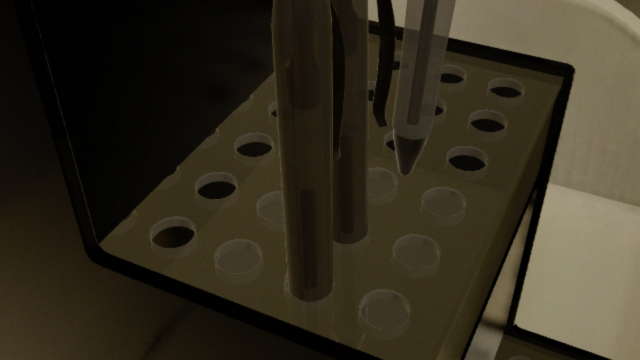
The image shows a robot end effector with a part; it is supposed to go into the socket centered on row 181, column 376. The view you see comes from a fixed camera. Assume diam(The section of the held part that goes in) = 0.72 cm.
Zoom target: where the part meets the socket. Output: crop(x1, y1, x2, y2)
crop(310, 60, 470, 220)
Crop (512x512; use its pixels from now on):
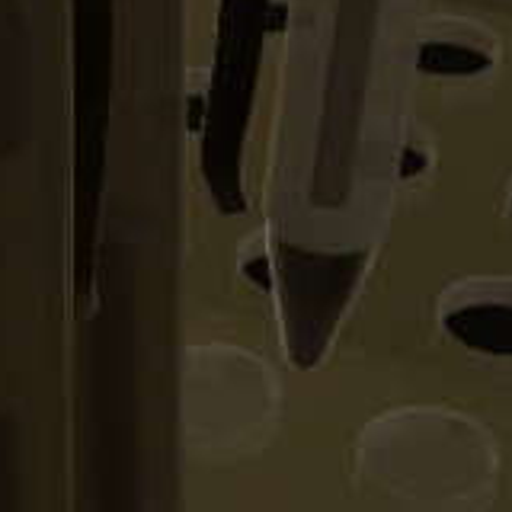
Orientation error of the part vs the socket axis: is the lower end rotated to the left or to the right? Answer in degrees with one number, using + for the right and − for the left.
-4
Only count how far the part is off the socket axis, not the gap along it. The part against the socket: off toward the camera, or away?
away
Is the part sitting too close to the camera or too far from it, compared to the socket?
Too far
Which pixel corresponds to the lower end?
[303, 361]
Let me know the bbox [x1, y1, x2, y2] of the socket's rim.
[148, 349, 277, 429]
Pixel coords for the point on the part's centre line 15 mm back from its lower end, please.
[325, 219]
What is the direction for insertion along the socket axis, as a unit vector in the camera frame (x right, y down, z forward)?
[0.02, 0.78, 0.63]
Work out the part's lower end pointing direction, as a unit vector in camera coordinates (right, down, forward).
[-0.05, 0.77, 0.64]
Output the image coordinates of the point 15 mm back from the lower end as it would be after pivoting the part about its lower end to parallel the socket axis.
[312, 217]
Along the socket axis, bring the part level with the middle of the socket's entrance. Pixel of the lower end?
[302, 369]
